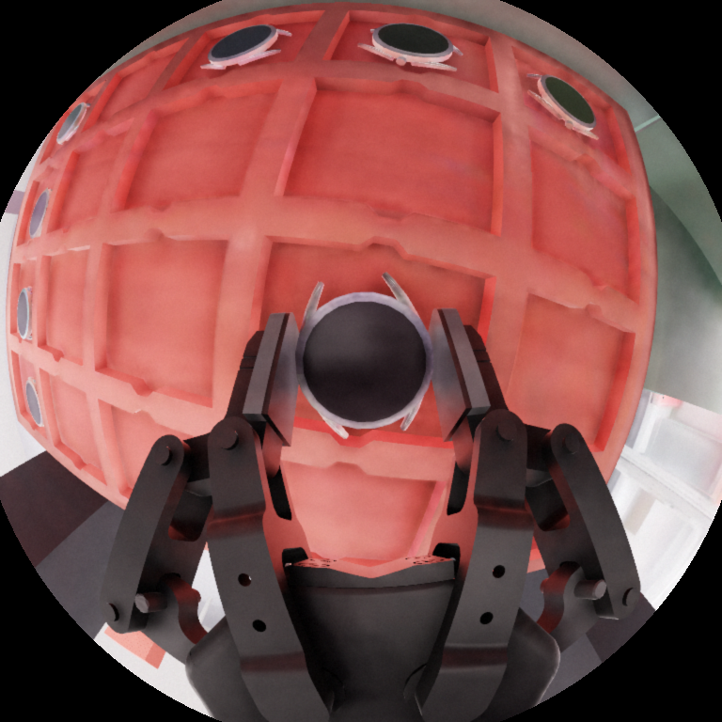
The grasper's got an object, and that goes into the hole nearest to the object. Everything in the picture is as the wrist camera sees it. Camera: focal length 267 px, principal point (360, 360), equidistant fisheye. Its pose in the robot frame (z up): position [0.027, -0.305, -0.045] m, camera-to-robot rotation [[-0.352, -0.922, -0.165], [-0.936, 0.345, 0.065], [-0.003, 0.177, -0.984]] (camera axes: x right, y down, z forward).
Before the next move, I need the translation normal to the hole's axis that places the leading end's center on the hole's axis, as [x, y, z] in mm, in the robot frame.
[3.4, -2.4, 0.0]
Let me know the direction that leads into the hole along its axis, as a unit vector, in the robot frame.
[0.00, 0.00, -1.00]
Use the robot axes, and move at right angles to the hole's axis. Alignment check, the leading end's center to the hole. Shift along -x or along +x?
+x
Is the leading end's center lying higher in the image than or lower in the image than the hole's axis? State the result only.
lower
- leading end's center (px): (364, 358)
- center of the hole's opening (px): (367, 346)
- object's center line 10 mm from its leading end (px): (364, 364)
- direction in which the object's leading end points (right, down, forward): [-0.01, -0.19, 0.98]
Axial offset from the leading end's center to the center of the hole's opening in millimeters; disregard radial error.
Unclear from nearly end-on: about 0 to 11 mm. A side view would help.
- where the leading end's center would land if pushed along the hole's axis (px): (364, 357)
